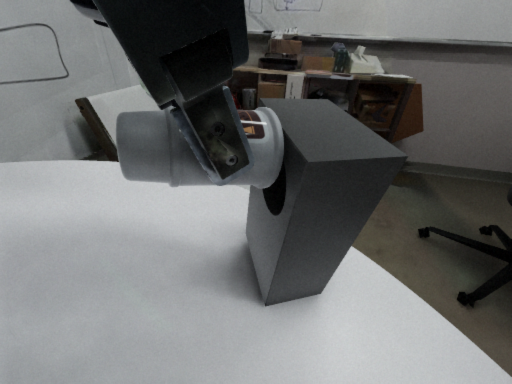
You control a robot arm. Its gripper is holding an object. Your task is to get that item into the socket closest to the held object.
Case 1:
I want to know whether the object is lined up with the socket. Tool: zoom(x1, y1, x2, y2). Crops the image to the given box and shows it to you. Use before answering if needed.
zoom(70, 50, 350, 330)
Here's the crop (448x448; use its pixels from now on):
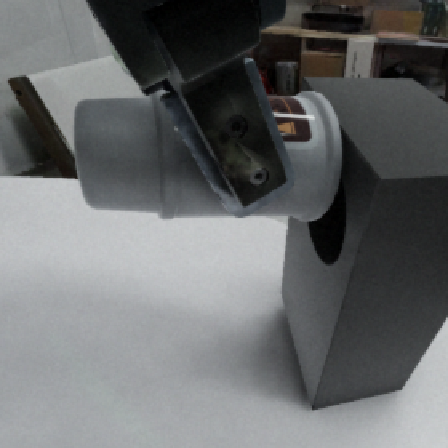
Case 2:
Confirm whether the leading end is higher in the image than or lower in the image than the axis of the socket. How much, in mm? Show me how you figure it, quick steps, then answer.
Leading end at (309, 158), socket at (322, 204)
Gap along the axis ≈ 4.8 mm
Pushed straight in, it lands at (322, 158)
Its miss has a component of 46.6 px up in the image
Scale that way ≈ 2.74 px/mm
Offset = 46.6 / 2.74 = 17.0 mm
=> Higher, 17.0 mm
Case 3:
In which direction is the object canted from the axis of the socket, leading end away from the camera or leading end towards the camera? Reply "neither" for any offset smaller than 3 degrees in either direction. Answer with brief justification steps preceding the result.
If it were straight, the object would be seen about 73° from end-on
It's seen about 62° from end-on
Its rear end leans 73 - 62 = 11° towards the camera, so its leading end points away from the camera
=> Away
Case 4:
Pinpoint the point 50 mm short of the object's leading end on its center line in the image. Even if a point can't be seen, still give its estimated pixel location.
(160, 158)
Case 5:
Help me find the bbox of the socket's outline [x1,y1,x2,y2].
[305, 142, 345, 265]
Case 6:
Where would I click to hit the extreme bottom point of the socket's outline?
(325, 264)
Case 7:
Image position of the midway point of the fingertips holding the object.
(243, 169)
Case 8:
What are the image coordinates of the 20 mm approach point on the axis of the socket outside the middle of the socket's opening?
(269, 208)
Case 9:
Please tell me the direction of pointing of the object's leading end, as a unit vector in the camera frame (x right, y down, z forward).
[0.90, -0.09, 0.43]
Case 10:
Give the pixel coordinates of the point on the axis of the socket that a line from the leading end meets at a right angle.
(310, 205)
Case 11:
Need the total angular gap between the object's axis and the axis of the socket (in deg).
11 degrees
